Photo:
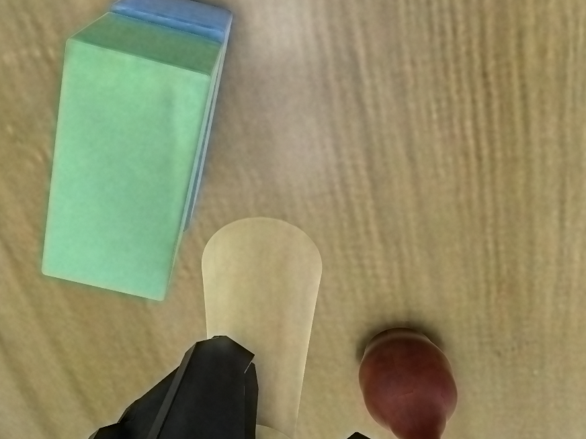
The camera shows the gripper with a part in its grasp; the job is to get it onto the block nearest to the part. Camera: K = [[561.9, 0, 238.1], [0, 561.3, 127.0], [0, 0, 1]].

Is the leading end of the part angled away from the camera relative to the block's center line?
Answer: no

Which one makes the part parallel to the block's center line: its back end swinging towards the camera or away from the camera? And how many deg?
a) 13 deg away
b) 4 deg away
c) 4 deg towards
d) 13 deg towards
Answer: c

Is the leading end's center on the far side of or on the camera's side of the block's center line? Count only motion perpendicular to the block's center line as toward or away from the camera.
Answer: far side

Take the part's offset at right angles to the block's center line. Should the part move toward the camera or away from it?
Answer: toward

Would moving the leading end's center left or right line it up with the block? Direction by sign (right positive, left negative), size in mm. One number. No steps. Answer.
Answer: -34

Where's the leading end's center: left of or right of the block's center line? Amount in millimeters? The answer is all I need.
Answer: right, 34 mm

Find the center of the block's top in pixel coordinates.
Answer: (119, 183)

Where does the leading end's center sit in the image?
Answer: (261, 264)

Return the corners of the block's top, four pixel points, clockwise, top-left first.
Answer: (64, 37), (214, 72), (164, 304), (39, 276)

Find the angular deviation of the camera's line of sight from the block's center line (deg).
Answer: 31 deg

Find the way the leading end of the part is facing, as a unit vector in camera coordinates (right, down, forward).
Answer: [0.07, -0.43, 0.90]

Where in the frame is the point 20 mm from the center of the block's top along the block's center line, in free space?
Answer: (90, 234)

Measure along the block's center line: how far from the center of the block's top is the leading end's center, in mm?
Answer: 5 mm

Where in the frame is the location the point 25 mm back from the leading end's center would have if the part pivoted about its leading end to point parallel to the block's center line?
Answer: (258, 351)

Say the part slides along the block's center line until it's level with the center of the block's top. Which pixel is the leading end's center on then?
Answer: (262, 249)
